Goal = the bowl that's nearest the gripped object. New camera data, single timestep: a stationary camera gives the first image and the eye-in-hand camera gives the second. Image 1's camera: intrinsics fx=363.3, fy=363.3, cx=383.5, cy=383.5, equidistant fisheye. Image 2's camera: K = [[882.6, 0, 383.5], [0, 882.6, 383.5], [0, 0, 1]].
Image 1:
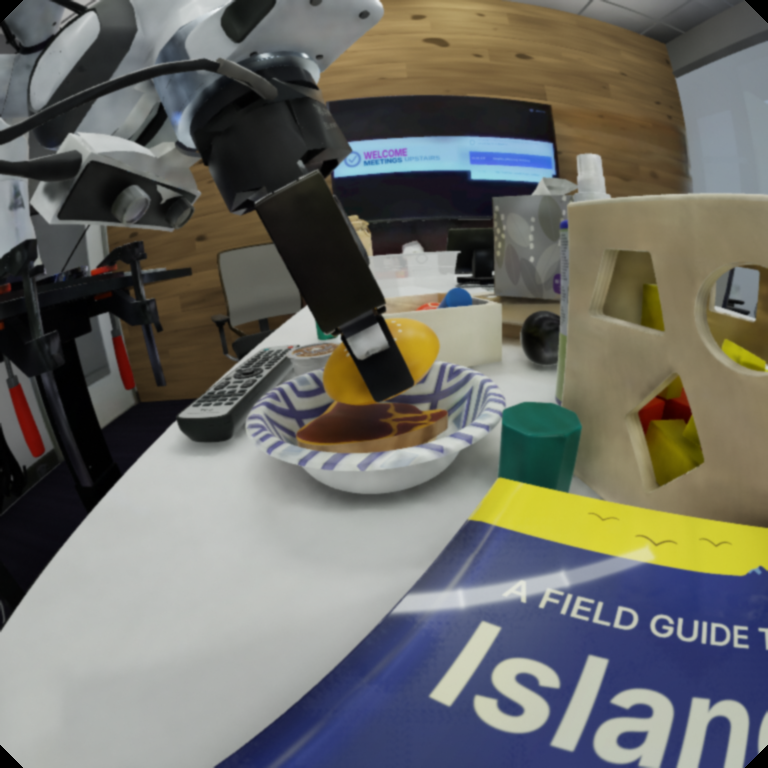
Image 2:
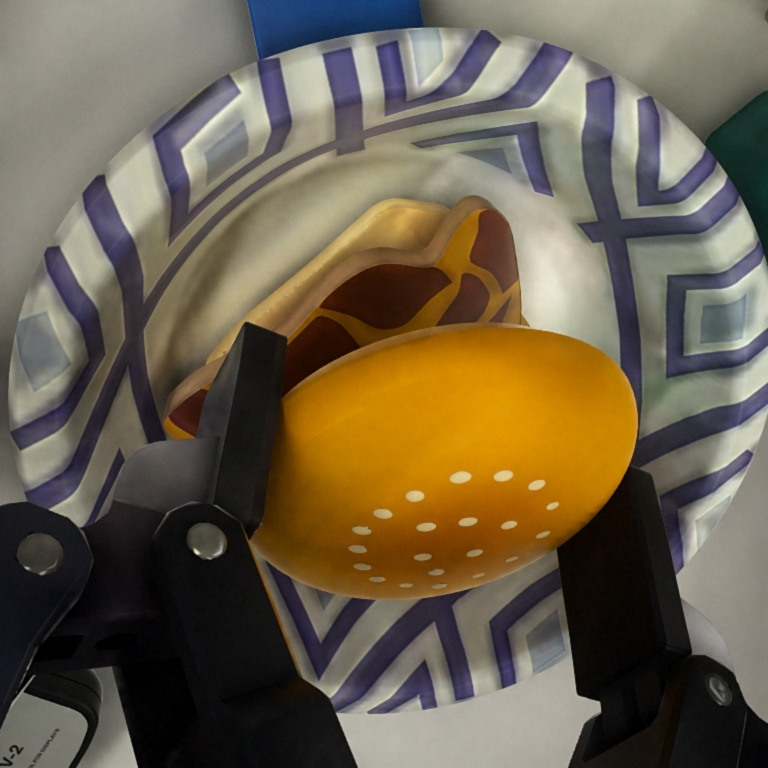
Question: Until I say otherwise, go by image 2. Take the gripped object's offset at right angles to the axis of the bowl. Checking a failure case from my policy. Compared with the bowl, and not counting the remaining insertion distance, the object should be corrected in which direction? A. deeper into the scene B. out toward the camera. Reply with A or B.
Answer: A
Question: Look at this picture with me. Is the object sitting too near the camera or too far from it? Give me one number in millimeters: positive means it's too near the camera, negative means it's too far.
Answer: +7.7 mm
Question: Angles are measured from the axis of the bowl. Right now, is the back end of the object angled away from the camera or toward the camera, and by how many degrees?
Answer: Away from the camera, 23 degrees
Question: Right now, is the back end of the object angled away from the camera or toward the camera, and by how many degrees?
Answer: Away from the camera, 23 degrees
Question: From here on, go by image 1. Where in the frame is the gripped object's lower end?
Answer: (383, 368)
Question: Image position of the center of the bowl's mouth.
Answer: (373, 393)
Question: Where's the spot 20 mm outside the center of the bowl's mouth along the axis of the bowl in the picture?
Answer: (370, 360)
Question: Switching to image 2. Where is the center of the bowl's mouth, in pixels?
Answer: (416, 442)
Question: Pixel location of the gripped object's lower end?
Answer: (429, 443)
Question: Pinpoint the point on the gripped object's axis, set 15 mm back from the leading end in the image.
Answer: (449, 515)
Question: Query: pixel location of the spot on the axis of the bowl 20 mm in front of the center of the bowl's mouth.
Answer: (436, 501)
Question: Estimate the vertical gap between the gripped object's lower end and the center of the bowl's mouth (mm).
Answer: 13.7
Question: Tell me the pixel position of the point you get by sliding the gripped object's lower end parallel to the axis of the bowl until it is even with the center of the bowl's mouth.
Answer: (415, 407)
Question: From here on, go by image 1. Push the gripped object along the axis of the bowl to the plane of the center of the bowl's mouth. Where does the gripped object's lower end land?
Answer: (385, 390)
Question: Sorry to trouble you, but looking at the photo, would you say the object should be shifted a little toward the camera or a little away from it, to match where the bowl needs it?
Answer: toward
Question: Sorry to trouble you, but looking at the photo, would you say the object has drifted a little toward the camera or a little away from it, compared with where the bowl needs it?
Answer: away
